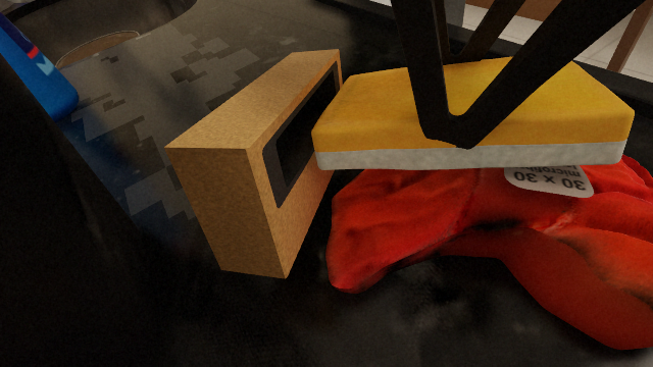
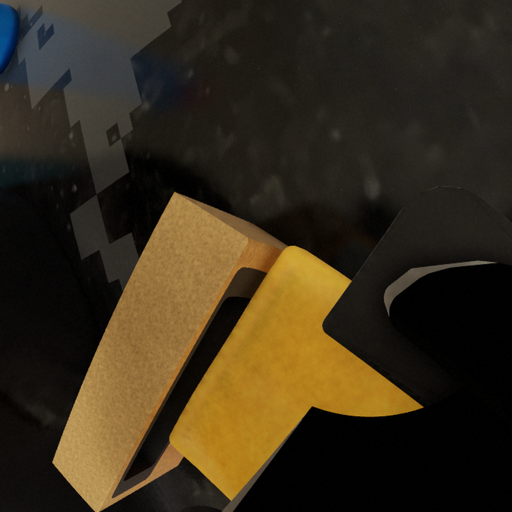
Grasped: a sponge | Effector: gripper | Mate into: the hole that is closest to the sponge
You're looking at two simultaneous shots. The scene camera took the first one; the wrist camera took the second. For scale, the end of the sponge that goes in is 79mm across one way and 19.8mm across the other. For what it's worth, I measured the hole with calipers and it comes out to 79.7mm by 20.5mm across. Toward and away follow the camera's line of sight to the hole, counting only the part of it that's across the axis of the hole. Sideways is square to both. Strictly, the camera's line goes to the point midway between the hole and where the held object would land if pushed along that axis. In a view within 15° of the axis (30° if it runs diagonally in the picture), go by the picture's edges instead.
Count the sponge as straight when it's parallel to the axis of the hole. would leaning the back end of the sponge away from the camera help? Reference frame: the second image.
yes

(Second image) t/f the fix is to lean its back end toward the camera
false

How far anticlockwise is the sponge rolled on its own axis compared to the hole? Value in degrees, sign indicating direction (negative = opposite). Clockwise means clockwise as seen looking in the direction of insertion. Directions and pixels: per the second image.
-1

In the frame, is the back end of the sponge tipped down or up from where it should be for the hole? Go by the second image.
down

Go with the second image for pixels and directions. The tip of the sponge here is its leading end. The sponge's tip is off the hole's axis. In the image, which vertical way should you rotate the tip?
Down

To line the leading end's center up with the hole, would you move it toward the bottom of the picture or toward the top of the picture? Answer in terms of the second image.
down

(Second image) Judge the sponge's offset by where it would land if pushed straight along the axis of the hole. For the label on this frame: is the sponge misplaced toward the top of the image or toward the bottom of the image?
Top
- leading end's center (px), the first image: (334, 116)
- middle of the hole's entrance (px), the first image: (314, 119)
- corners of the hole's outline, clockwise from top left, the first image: (333, 69), (337, 106), (286, 190), (274, 140)
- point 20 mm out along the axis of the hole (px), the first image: (358, 118)
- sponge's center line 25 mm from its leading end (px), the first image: (384, 112)
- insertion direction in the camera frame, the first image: [-0.96, -0.04, 0.28]
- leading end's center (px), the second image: (232, 348)
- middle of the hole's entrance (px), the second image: (182, 397)
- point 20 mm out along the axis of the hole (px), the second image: (227, 435)
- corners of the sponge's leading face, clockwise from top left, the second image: (284, 241), (305, 253), (194, 426), (163, 437)
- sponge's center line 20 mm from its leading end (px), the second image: (278, 385)
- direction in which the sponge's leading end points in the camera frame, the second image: [-0.73, -0.58, 0.35]
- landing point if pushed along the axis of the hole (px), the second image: (225, 342)
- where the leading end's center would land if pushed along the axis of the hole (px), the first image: (328, 116)

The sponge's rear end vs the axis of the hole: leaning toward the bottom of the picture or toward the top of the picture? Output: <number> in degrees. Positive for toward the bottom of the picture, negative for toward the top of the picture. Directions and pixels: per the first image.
-4

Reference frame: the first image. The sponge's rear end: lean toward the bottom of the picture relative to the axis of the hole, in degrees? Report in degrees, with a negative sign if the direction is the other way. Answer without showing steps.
-4
